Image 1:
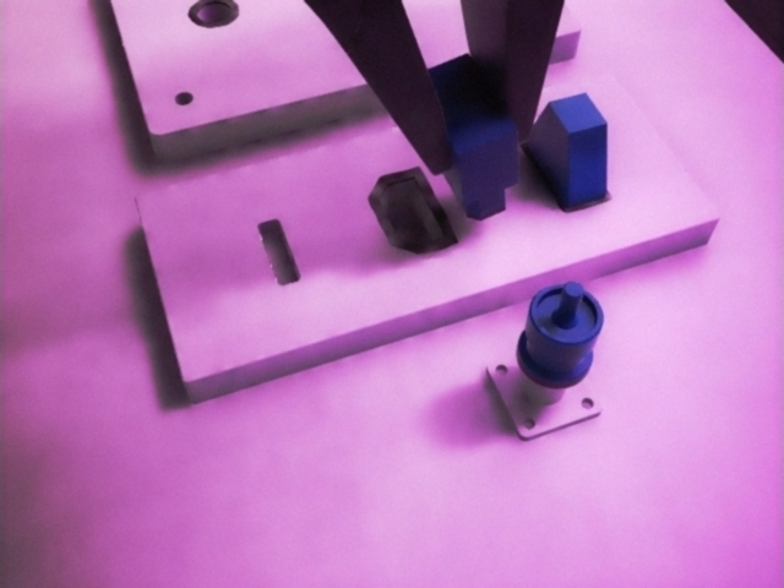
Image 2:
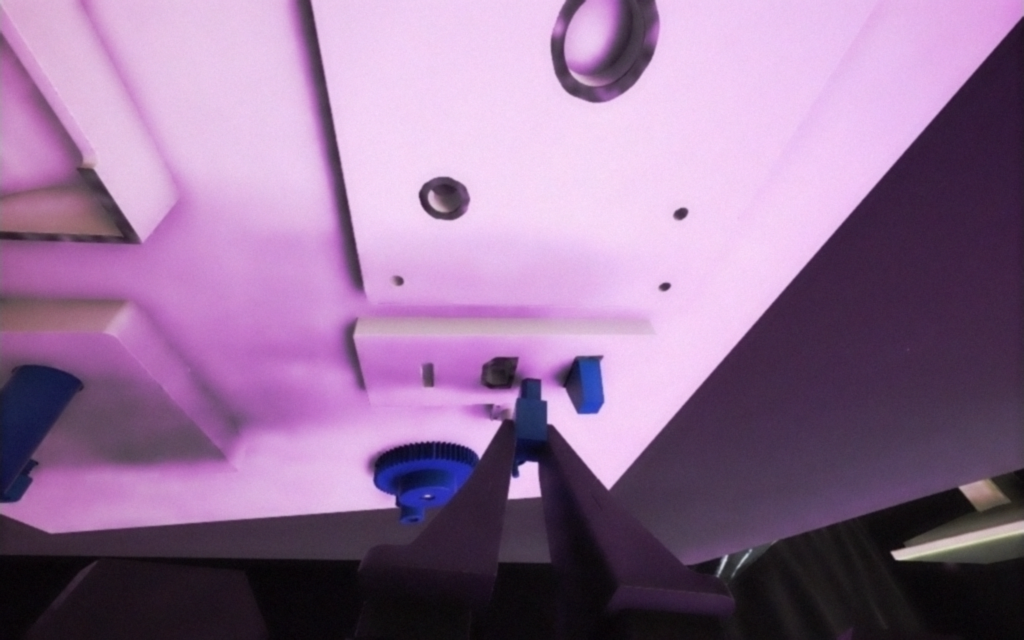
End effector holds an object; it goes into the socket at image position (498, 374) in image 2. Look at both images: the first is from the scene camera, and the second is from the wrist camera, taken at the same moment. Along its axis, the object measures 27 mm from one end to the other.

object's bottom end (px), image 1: [471, 188]
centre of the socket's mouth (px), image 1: [409, 211]
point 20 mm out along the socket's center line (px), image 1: [410, 144]
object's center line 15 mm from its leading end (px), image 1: [467, 142]
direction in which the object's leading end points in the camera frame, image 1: [0.14, 0.48, 0.87]
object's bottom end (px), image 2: [529, 388]
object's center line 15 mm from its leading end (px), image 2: [527, 421]
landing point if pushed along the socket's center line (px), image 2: [527, 377]
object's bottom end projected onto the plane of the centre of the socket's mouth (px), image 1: [469, 205]
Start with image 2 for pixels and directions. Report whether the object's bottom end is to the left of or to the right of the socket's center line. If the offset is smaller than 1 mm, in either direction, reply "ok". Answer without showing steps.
right
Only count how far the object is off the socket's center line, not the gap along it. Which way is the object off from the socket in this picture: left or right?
right
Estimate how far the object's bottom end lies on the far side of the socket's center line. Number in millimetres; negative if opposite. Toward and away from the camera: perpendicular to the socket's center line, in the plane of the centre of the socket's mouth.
5.6
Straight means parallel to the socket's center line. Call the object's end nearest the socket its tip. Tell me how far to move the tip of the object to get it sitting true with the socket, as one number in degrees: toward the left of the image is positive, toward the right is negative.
10°
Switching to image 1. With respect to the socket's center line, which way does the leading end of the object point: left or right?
right
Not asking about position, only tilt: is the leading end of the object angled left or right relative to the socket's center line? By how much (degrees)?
right, 8°
